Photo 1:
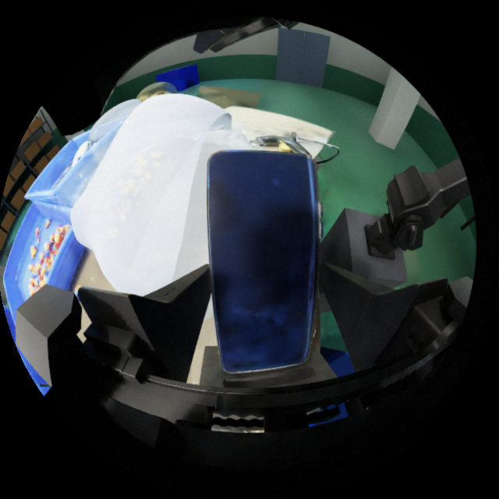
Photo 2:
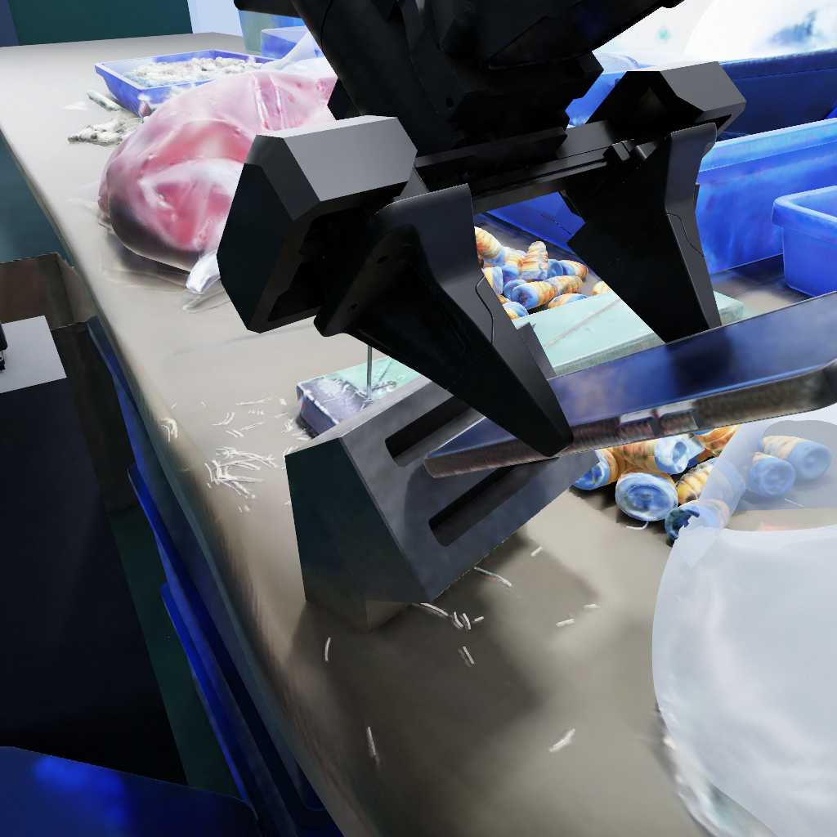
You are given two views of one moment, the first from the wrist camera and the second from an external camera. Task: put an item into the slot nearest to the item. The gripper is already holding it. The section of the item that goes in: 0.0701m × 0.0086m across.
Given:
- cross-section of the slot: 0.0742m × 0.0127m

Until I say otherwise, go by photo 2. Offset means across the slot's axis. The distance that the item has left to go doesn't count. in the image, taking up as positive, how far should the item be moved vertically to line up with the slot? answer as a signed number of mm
+9.4 mm
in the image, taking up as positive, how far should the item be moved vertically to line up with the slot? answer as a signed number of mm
+9.4 mm
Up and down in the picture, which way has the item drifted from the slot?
Down
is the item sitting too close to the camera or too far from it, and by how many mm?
too far from the camera, 4.1 mm
